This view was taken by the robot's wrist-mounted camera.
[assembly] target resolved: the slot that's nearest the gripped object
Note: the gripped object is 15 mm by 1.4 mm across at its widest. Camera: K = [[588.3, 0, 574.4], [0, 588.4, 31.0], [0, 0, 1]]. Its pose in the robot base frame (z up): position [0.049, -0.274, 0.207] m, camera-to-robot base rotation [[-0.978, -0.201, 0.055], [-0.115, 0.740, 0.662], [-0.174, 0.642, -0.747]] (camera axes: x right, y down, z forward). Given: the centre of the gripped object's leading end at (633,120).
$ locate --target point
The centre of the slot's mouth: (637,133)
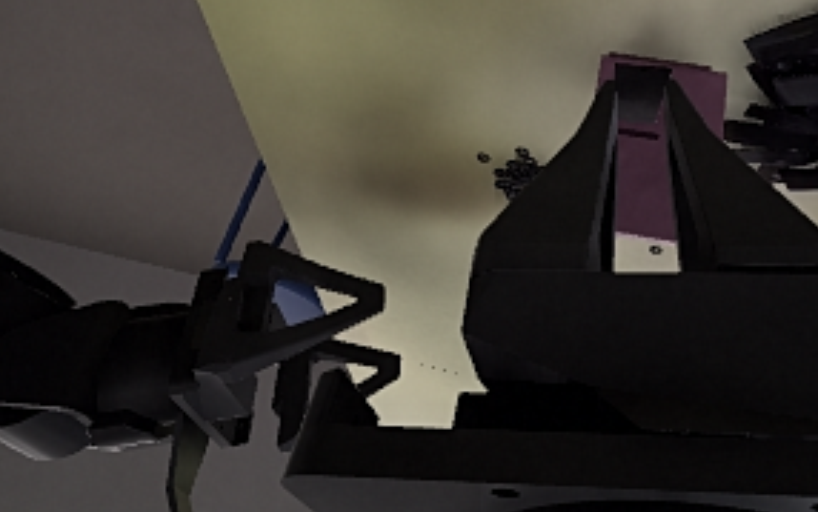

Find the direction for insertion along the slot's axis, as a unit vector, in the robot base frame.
[-0.07, 0.88, -0.47]

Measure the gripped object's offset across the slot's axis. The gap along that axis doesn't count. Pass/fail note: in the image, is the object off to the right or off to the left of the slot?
Off to the left

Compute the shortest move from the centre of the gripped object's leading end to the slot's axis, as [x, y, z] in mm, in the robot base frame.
[-2.4, 0.7, 1.6]

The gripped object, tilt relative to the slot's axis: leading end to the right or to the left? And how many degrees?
left, 0.3 degrees

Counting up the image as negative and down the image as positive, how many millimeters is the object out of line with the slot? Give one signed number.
-2 mm

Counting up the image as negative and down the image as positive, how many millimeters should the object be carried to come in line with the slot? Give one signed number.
+2 mm

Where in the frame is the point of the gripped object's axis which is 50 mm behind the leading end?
(641,76)

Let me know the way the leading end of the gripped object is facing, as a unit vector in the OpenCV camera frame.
[0.05, 0.38, 0.92]

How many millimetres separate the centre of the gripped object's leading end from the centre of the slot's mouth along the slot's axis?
Hard to tell from nearly end-on: about 0 to 17 mm. A look from the side would settle it.

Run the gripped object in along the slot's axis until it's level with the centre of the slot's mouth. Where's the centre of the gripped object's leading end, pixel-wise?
(631,127)

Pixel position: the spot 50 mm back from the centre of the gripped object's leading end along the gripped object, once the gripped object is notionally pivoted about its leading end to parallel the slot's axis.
(640,80)

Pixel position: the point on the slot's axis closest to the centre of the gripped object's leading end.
(639,126)
